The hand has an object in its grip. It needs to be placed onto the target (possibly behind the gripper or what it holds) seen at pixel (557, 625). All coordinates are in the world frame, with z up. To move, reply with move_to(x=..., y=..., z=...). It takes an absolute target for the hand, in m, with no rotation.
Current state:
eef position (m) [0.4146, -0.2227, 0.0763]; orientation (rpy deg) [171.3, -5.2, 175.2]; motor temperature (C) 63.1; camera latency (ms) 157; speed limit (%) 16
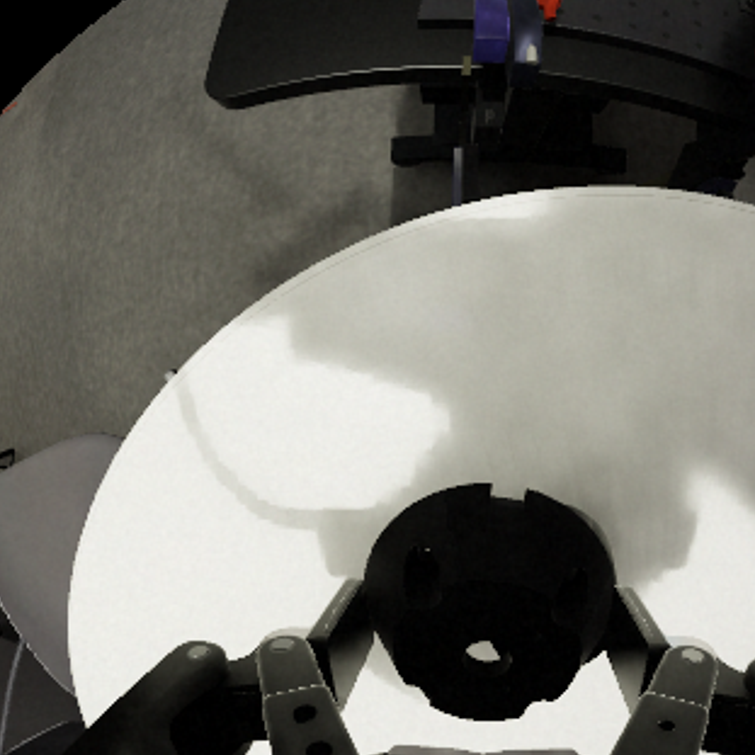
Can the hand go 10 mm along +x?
move_to(x=0.4246, y=-0.2227, z=0.0763)

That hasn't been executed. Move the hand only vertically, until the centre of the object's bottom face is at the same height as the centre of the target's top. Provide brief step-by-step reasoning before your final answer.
Now at [0.4146, -0.2227, 0.0763]
Move by [0.0000, 0.0000, -0.0149]
x: 0.4146 + 0.0000 = 0.4146
y: -0.2227 + 0.0000 = -0.2227
z: 0.0763 - 0.0149 = 0.0614
=> move_to(x=0.4146, y=-0.2227, z=0.0614)
